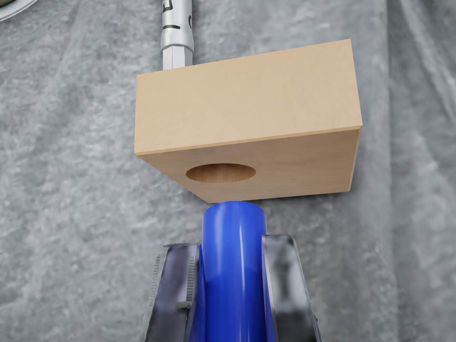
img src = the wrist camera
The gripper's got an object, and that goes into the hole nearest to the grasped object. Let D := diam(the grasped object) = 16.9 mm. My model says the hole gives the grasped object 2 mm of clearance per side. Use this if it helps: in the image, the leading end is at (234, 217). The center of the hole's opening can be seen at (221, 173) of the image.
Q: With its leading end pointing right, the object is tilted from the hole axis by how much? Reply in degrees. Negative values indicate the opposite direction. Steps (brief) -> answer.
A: Leading end at (234, 217)
30 mm back along its center line: (236, 334)
If it were straight, that would be at (238, 338)
The difference has a component of 2.8 px left
At about 4.28 px/mm, that's 2.8 / 4.28 = 0.7 mm
Its rear end leans asin(0.7 / 30) = 1° that way, so its leading end points right
=> 1
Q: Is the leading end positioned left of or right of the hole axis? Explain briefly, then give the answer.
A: Leading end at (234, 217), hole at (221, 173)
Gap along the axis ≈ 14.6 mm
Pushed straight in, it lands at (232, 165)
Its miss has a component of 11.5 px right
Scale that way ≈ 3.48 px/mm
Offset = 11.5 / 3.48 = 3.3 mm
=> Right
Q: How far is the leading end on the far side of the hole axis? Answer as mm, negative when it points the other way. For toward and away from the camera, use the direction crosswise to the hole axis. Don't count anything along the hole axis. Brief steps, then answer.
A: Leading end at (234, 217), hole at (221, 173)
Gap along the axis ≈ 14.6 mm
Pushed straight in, it lands at (232, 165)
Its miss has a component of 8.3 px toward the camera
Scale that way ≈ 1.0 px/mm
Offset = 8.3 / 1.0 = 8.3 mm
=> -8.3
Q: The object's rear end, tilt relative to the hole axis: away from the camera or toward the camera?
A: Toward
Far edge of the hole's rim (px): (221, 182)
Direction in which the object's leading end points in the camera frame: [-0.01, -0.79, 0.61]
